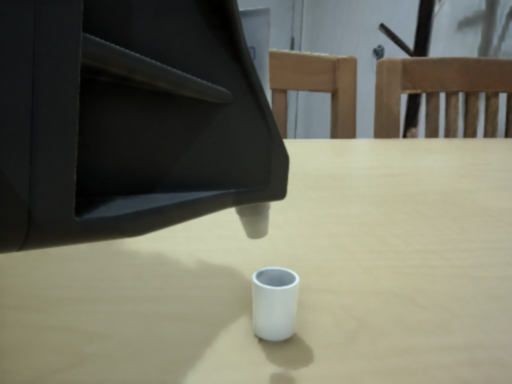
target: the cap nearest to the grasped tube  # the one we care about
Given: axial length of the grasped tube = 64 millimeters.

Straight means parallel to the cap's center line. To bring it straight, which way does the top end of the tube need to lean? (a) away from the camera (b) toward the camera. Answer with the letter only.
a
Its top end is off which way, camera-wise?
Toward the camera.
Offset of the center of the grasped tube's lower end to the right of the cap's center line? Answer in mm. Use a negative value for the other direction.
-6.3
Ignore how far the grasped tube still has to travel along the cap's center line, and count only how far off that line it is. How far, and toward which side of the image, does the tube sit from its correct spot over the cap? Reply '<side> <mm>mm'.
left 6.3mm
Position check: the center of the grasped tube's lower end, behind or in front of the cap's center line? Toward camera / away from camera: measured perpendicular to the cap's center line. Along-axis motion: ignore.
In front
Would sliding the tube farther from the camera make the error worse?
No
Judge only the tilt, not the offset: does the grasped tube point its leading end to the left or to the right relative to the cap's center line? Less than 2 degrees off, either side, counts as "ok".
Right
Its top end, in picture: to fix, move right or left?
right
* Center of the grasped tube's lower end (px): [257, 234]
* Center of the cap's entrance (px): [275, 277]
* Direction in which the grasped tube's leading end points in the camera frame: [0.13, 0.89, 0.44]
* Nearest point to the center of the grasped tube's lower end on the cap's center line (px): [278, 232]
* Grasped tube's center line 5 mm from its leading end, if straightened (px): [257, 219]
